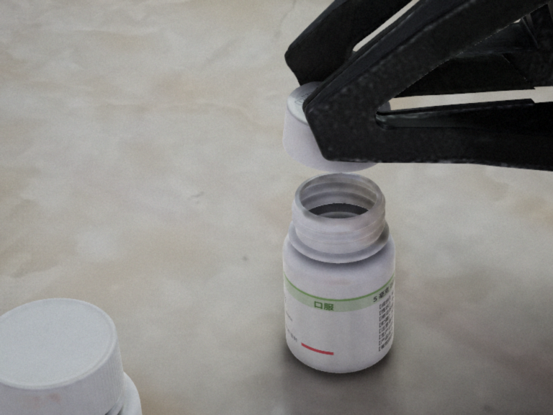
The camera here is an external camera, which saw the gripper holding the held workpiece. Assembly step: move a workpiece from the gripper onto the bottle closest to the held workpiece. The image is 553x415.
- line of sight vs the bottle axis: 55.3°
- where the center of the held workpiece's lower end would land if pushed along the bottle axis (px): (336, 189)
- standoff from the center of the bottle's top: 13.5 mm
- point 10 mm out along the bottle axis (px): (338, 161)
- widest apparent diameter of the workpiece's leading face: 107 px
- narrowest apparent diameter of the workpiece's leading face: 56 px
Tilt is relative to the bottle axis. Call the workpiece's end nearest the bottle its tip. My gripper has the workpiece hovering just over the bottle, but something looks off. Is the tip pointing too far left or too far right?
Too far left.
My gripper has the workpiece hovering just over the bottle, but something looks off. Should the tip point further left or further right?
Further right.
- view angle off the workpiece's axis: 58.6°
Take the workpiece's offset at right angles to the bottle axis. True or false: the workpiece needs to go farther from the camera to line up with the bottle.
False
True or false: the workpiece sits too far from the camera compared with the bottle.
True
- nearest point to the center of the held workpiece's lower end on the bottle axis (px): (338, 149)
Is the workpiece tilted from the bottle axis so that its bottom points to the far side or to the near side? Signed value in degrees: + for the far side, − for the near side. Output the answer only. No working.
-1.0
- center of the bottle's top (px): (338, 195)
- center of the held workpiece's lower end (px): (335, 144)
